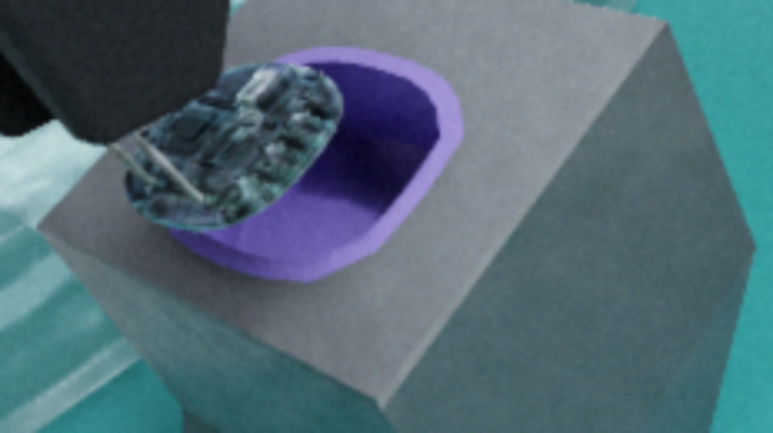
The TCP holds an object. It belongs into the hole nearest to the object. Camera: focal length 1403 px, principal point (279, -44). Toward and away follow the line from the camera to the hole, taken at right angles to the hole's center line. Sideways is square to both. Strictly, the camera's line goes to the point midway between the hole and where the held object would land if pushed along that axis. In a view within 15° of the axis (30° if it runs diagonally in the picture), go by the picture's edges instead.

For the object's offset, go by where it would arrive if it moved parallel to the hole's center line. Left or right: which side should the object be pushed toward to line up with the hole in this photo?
right
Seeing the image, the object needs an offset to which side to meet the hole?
The right
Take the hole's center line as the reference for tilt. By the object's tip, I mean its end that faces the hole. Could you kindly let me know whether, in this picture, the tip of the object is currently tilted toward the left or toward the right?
The tip is tilted toward the right.
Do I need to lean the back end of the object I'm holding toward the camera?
Yes.
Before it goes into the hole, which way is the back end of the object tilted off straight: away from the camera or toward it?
The back end is tilted 6° away from the camera.
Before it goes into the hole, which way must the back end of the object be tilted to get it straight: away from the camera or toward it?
The back end must be tilted 6° toward the camera.
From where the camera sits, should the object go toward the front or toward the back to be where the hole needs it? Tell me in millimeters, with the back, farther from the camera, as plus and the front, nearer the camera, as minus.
+3.0 mm
